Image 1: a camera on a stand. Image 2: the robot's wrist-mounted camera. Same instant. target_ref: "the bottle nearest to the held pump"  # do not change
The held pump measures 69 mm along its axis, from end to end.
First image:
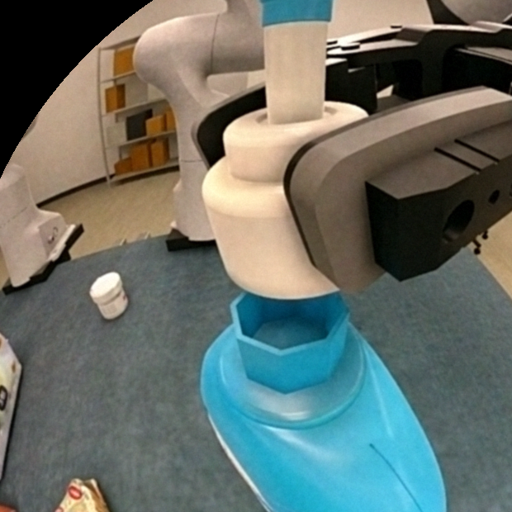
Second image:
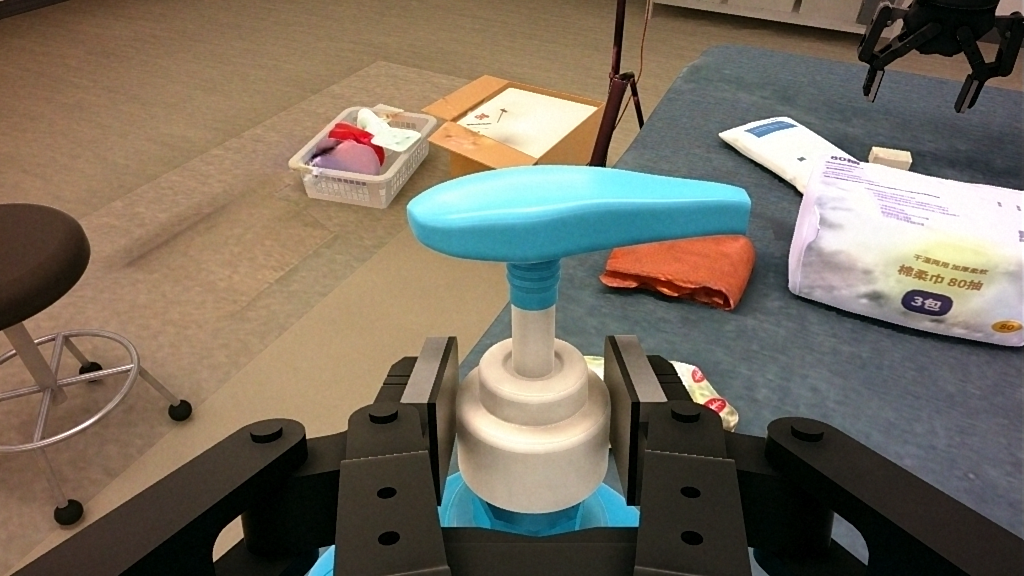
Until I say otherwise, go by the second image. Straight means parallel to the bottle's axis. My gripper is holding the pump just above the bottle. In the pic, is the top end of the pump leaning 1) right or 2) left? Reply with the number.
2
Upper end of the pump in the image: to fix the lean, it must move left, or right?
right
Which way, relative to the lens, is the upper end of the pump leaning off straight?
Away from the lens
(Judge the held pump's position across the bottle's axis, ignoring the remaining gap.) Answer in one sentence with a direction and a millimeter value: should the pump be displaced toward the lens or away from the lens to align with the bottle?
It should be displaced 4.3 mm away from the lens.
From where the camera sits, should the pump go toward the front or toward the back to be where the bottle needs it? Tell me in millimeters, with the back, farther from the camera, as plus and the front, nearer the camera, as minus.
+4.3 mm
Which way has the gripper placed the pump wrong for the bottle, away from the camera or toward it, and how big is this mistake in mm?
Toward the camera, 4.3 mm.
